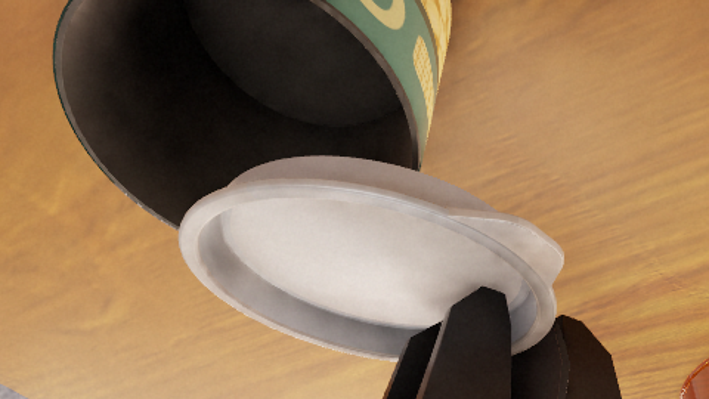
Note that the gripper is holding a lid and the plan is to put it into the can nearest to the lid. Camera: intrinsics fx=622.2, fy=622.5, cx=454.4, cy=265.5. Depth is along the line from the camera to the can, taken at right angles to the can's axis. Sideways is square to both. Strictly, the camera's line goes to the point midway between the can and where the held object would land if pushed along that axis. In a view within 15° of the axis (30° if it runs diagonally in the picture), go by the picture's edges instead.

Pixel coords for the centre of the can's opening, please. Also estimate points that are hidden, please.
(242, 139)
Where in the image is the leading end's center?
(378, 256)
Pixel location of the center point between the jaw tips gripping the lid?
(509, 320)
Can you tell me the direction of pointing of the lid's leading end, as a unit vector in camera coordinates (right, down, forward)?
[0.15, -0.87, 0.47]
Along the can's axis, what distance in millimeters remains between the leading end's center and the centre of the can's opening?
10 mm
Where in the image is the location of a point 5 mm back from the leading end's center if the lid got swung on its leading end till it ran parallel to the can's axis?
(373, 276)
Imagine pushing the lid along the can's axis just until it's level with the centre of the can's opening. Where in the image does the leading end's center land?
(388, 219)
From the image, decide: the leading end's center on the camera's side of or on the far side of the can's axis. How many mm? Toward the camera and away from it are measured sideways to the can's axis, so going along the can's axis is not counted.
Far side, 5 mm
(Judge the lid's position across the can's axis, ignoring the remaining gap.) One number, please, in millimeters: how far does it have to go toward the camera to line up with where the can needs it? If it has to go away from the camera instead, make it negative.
+5 mm
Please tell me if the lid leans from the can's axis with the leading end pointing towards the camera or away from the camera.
Towards
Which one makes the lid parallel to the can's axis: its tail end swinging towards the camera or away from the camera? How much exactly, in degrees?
Towards, 14°
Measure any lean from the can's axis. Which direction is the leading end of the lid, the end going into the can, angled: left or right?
left
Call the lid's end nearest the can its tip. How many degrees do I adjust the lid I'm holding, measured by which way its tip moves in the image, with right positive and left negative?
3°
